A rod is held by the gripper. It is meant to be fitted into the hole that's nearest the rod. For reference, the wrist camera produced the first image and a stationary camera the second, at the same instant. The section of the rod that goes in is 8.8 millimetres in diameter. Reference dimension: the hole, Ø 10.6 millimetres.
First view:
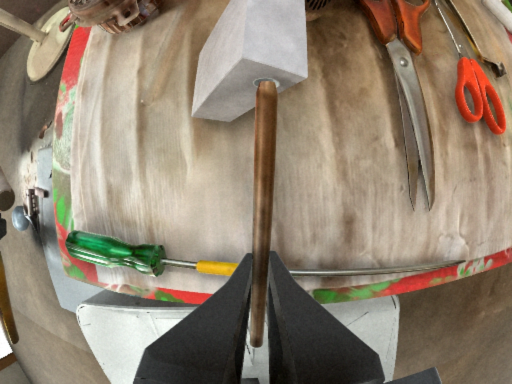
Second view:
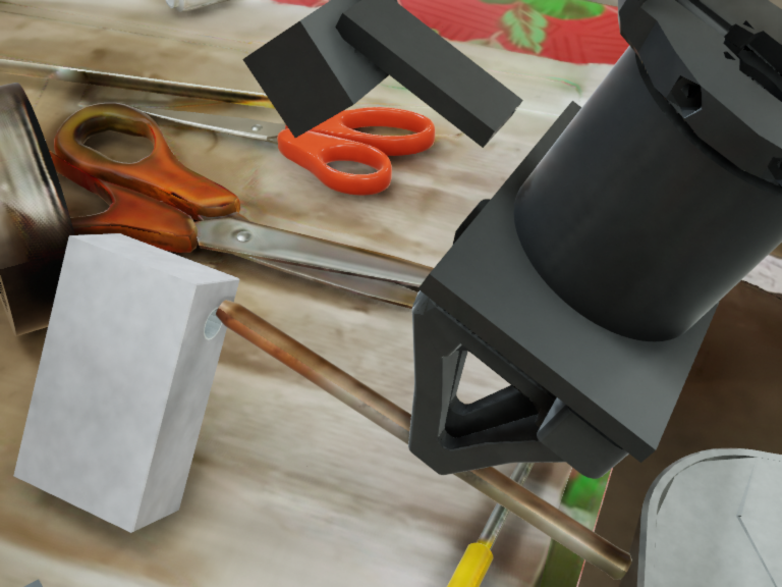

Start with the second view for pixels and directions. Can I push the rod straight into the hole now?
Not yet. Tilt the rod's back end 11 degrees toward the top of the picture and 12 degrees nearer to the camera, pivoting on its leading end. Move the rod 6 mm toward the bottom of the picture and 5 mm further from the camera. Then guide it straight in.
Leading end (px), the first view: (267, 82)
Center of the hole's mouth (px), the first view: (266, 83)
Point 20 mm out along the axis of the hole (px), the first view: (264, 127)
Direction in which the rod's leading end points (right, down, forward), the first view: [0.03, -0.95, -0.32]
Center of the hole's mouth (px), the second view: (213, 323)
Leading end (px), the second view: (221, 307)
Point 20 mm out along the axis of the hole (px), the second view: (264, 343)
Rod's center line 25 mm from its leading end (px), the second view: (283, 348)
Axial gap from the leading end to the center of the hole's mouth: 3 mm
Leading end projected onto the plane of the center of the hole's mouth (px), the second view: (213, 304)
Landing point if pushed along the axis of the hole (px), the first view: (267, 75)
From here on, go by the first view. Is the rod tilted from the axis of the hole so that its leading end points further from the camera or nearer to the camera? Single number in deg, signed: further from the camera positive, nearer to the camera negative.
-17
